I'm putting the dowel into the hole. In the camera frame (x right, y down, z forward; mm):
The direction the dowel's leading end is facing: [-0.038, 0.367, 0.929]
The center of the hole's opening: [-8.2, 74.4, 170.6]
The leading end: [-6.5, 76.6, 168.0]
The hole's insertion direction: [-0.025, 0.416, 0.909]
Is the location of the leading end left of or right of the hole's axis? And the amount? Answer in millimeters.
2 mm right

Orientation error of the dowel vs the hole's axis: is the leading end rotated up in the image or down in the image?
Up

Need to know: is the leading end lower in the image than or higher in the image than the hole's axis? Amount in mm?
3 mm lower

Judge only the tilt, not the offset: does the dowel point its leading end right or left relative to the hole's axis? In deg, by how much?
1 deg left
